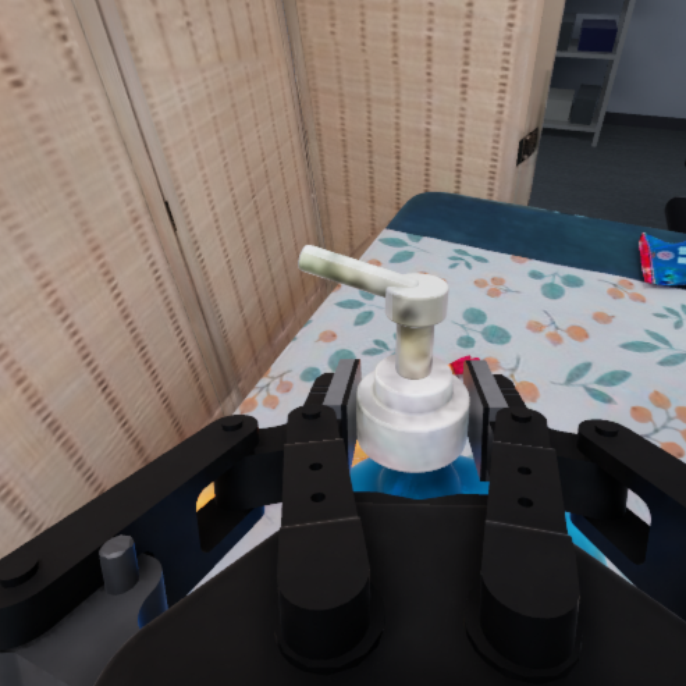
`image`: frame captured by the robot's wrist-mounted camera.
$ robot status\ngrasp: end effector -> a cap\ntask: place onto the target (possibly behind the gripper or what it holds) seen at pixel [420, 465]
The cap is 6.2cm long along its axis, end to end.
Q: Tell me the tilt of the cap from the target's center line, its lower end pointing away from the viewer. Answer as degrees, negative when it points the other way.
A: -14

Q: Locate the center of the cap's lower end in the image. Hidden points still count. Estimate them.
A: [411, 433]

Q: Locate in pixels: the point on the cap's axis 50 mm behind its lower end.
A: [416, 294]

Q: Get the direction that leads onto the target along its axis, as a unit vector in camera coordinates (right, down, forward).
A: [0.02, 0.79, 0.62]

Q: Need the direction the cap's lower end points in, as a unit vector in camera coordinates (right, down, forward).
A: [-0.01, 0.91, 0.41]

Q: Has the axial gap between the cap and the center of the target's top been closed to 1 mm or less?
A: no

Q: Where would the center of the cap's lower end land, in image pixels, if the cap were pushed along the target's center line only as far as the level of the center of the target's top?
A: [409, 465]
